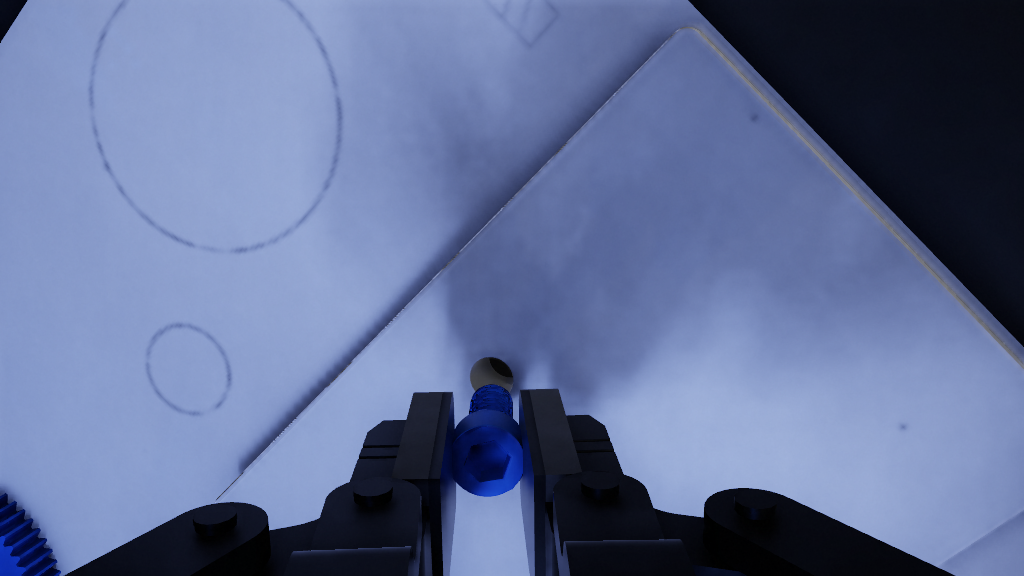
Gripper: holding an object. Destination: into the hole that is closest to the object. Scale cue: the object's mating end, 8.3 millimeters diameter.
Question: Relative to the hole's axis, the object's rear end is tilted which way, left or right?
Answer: Right

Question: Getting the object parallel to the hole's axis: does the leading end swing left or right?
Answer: Right

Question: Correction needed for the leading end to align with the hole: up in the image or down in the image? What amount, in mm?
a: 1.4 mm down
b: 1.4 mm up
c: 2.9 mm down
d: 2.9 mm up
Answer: d

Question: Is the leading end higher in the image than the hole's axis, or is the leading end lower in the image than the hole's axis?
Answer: Lower

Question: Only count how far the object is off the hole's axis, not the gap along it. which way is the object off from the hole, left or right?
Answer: right

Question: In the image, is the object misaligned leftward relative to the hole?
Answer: No
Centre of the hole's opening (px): [491, 378]
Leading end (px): [491, 403]
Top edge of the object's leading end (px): [491, 383]
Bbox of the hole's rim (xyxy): [470, 357, 512, 399]
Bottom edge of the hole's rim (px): [491, 399]
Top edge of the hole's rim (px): [491, 357]
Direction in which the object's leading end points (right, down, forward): [0.01, -0.22, 0.97]
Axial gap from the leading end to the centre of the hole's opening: 6.1 mm
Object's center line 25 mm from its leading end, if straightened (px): [451, 455]
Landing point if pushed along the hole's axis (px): [499, 392]
